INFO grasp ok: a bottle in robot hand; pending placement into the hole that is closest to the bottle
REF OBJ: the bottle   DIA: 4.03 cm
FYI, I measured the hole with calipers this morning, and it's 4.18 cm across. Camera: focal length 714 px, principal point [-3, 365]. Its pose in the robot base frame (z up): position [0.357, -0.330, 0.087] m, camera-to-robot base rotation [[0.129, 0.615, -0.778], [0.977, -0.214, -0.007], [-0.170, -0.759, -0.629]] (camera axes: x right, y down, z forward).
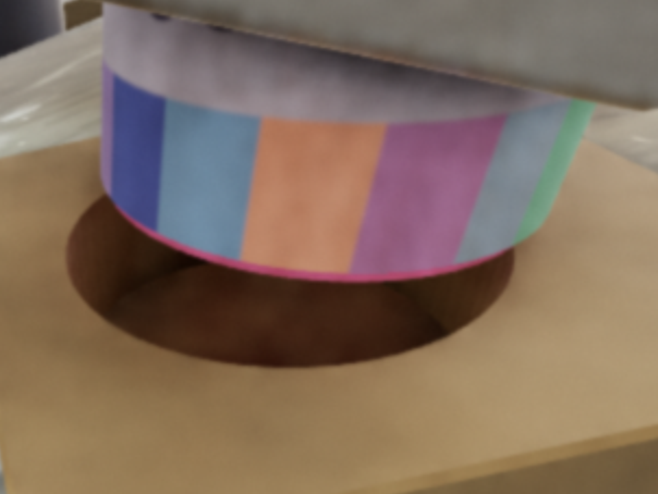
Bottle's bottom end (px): [303, 186]
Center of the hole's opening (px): [269, 234]
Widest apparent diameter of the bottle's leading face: 430 px
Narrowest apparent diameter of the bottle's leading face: 172 px
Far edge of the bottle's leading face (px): [306, 117]
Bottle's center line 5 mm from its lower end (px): [312, 137]
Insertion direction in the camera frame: [0.17, 0.76, 0.63]
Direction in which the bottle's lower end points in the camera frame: [0.08, 0.78, 0.62]
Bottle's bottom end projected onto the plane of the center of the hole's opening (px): [299, 219]
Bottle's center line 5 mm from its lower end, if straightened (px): [308, 138]
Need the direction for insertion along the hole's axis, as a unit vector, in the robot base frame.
[0.00, 0.00, -1.00]
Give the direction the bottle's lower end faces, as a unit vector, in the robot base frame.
[0.01, -0.10, -1.00]
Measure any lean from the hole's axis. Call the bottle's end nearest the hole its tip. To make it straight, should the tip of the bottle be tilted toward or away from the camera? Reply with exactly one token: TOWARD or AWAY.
AWAY
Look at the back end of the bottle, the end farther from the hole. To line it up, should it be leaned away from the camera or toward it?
Toward it
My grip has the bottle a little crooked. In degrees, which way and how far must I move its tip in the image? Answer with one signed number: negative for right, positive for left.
-5°
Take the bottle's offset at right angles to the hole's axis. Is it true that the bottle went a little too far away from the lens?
Yes
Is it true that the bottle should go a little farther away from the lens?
No
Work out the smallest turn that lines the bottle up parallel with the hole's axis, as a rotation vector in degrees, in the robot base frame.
[5, 1, 0]
